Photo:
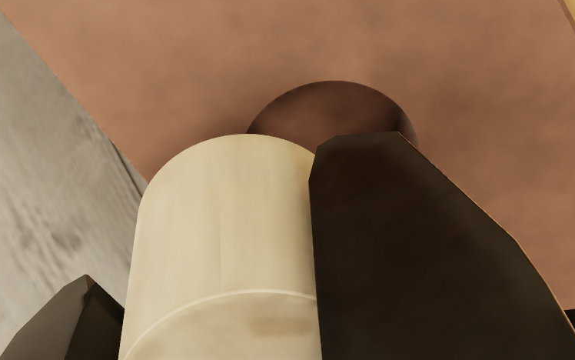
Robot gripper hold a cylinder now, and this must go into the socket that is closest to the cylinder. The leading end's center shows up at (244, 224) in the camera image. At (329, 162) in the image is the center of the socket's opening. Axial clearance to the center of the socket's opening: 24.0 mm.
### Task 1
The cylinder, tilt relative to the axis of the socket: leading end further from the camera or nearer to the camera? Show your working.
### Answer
If it were straight, the cylinder would be seen about 34° from end-on
It's seen about 36° from end-on
Its rear end leans 36 - 34 = 2° further from the camera, so its leading end points nearer to the camera
Answer: nearer
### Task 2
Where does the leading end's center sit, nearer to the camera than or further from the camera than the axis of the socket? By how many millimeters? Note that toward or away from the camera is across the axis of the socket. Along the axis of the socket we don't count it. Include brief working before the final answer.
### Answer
Leading end at (244, 224), socket at (329, 162)
Gap along the axis ≈ 24.0 mm
Pushed straight in, it lands at (242, 139)
Its miss has a component of 33.1 px nearer to the camera
Scale that way ≈ 5.41 px/mm
Offset = 33.1 / 5.41 = 6.1 mm
Answer: nearer, 6.1 mm
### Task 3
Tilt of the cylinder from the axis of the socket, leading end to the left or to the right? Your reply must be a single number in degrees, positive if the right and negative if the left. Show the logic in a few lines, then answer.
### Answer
Leading end at (244, 224)
20 mm back along its center line: (251, 330)
If it were straight, that would be at (246, 327)
The difference has a component of 4.3 px to the right
At about 8.97 px/mm, that's 4.3 / 8.97 = 0.5 mm
Its rear end leans asin(0.5 / 20) = 1° that way, so its leading end points to the left
Answer: -1
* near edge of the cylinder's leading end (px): (229, 132)
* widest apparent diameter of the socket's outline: 180 px
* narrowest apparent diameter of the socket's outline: 155 px
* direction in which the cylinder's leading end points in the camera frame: [-0.03, -0.47, 0.88]
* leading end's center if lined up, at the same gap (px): (348, 250)
